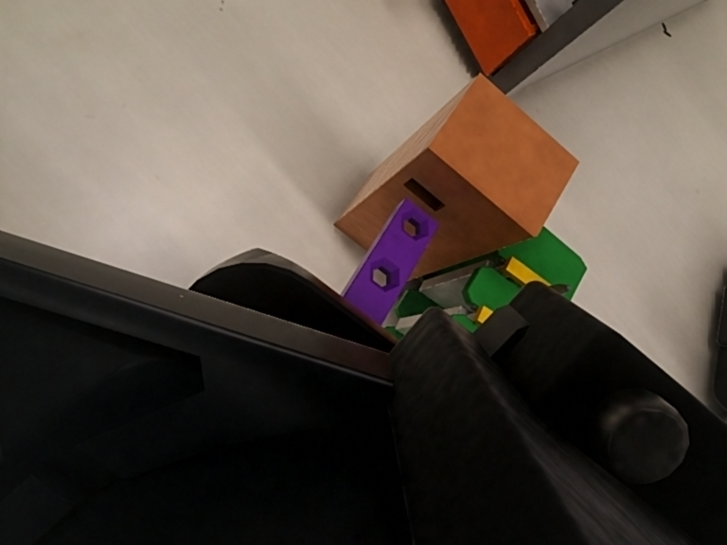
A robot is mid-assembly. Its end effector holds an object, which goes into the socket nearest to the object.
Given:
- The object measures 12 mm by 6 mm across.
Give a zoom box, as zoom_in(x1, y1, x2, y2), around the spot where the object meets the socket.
zoom_in(300, 120, 510, 330)
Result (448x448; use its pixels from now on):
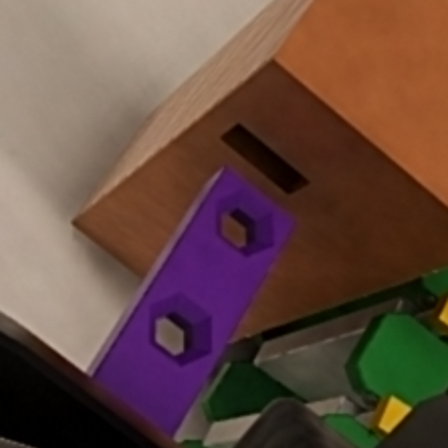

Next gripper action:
Swing the object's rear end 2° to the left and 10° further from the camera, pivoting on its leading end. Shift the object 1.7 mm to the left and 1.9 mm further from the camera. Then guide it straight in.

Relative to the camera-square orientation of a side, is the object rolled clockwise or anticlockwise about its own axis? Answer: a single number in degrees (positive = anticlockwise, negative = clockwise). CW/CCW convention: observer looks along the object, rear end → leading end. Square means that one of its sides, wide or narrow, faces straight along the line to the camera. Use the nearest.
-12
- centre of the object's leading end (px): (251, 201)
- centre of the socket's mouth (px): (264, 159)
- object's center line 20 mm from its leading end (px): (182, 314)
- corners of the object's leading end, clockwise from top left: (205, 182), (226, 163), (298, 220), (275, 237)
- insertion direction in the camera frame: [0.53, -0.78, 0.32]
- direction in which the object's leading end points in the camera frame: [0.47, -0.75, 0.47]
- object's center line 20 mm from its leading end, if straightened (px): (171, 321)
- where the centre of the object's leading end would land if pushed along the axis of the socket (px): (278, 160)
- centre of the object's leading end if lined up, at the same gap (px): (237, 200)
